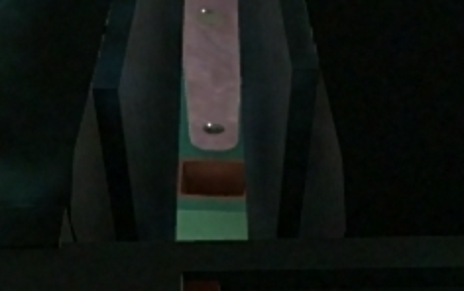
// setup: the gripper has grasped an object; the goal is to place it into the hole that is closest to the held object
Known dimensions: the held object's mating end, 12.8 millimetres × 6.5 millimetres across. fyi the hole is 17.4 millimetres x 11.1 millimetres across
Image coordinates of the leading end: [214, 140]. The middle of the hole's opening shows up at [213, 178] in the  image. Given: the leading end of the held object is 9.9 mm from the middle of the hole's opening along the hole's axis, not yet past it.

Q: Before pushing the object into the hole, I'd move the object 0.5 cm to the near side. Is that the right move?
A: Not yet. Tilt the object's tail end 8.0 degrees to the far side, pivoting on its leading end. Then make that move, and guide it straight in.
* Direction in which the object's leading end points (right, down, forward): [0.01, 0.63, 0.78]
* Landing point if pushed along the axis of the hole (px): [215, 162]
